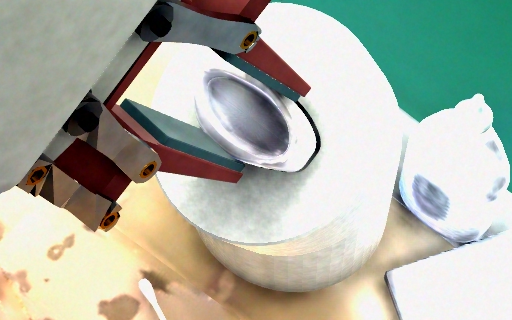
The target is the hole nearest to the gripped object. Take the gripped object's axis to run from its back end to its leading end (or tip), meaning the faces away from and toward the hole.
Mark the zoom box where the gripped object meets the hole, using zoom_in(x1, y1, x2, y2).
zoom_in(160, 10, 400, 250)
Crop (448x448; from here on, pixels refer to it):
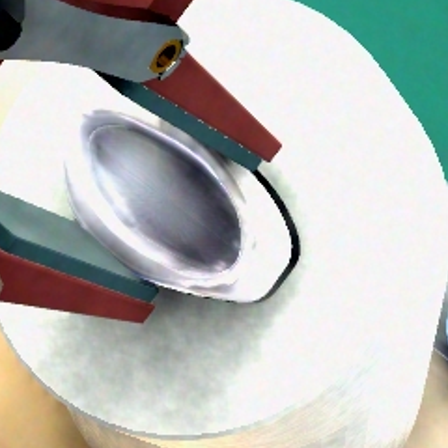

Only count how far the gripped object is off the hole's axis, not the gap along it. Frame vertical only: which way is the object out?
Toward the bottom

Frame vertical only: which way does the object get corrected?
Toward the top
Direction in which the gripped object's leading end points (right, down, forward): [0.39, 0.16, 0.90]
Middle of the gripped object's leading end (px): (185, 208)
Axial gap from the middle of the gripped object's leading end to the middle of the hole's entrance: 5.7 mm
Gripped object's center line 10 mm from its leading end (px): (164, 197)
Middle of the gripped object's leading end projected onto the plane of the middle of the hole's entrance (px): (195, 215)

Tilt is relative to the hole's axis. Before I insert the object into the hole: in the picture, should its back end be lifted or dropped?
Lifted

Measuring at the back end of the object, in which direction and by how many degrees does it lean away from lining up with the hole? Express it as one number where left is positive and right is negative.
+5°

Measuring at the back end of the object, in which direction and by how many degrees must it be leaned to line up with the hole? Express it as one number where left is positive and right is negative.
-5°
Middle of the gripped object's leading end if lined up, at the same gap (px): (179, 200)
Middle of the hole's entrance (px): (189, 207)
